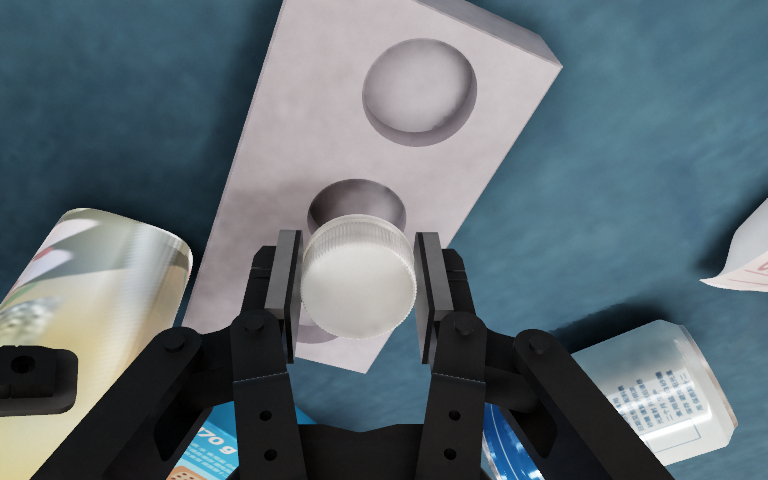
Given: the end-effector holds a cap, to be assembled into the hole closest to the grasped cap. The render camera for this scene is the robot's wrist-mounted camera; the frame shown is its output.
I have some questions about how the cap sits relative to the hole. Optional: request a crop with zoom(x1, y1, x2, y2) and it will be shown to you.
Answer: zoom(230, 90, 500, 360)
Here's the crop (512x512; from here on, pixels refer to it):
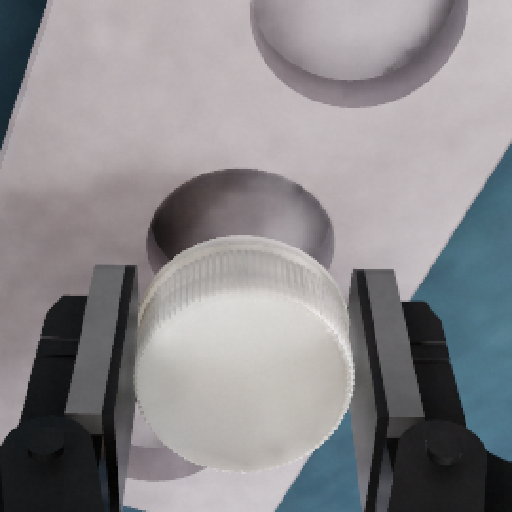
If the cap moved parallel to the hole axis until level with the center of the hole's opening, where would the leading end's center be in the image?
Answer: (242, 224)
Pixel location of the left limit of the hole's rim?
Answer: (146, 248)
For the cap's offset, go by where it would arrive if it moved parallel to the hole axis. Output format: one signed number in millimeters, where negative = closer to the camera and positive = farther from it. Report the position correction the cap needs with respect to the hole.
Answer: 5.7
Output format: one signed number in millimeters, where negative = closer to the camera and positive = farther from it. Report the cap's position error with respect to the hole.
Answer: -5.7
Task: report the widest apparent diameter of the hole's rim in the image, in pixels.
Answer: 188 px
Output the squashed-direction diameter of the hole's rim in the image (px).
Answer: 150 px
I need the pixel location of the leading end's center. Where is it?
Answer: (243, 331)
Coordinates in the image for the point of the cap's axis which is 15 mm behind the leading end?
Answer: (244, 377)
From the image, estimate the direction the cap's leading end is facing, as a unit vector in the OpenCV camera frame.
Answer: [-0.05, -0.46, 0.89]
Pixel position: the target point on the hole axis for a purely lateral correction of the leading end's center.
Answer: (241, 355)
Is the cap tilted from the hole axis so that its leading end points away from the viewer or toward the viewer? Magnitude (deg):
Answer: Away, 11.2 deg
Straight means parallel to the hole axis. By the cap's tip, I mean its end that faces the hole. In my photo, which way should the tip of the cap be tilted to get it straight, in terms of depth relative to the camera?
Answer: Toward the camera
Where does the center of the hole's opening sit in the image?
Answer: (240, 248)
